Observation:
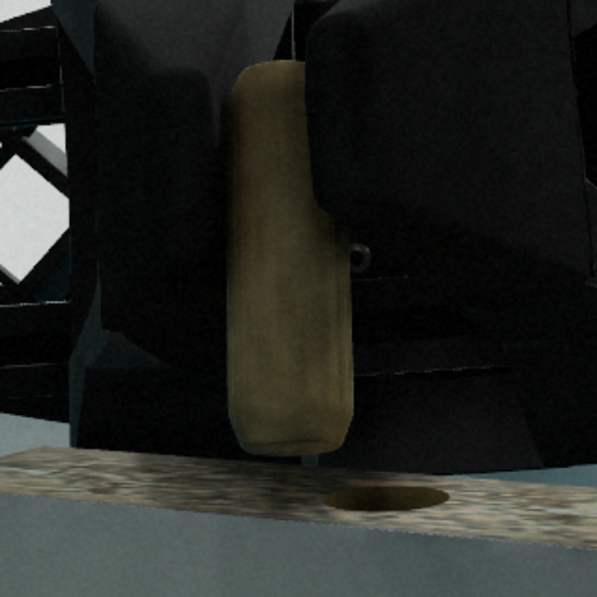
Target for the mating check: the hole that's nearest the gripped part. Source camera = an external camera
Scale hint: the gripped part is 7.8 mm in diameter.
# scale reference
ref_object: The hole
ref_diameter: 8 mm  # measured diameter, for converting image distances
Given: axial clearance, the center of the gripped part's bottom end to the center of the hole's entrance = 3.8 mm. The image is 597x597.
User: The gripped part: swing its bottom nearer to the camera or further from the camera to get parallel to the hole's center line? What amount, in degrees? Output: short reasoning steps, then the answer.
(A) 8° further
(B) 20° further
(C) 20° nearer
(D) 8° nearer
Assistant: If it were straight, the gripped part would be seen about 79° from end-on
It's seen about 99° from end-on
Its tail end leans 99 - 79 = 20° further from the camera, so its bottom points nearer to the camera
So: B
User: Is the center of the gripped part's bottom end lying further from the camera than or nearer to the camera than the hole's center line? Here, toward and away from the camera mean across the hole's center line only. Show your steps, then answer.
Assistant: Bottom at [291, 450], hole at [386, 499]
Gap along the axis ≈ 3.8 mm
Pushed straight in, it lands at [293, 512]
Its miss has a component of 9.7 px nearer to the camera
Scale that way ≈ 3.53 px/mm
Offset = 9.7 / 3.53 = 2.7 mm
So: nearer
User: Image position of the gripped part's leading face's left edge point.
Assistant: [233, 452]
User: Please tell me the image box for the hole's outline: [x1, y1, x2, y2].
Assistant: [321, 486, 450, 514]
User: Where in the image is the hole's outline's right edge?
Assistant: [450, 497]
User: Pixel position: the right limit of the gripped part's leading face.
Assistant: [350, 448]
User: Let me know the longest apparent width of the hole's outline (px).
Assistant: 129 px
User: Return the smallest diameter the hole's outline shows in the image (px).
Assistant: 28 px
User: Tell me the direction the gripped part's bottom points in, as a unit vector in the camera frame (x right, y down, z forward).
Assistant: [0.04, 0.94, -0.33]
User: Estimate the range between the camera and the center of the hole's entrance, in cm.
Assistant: 11.3 cm
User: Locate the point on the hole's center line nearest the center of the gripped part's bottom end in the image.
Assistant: [384, 439]
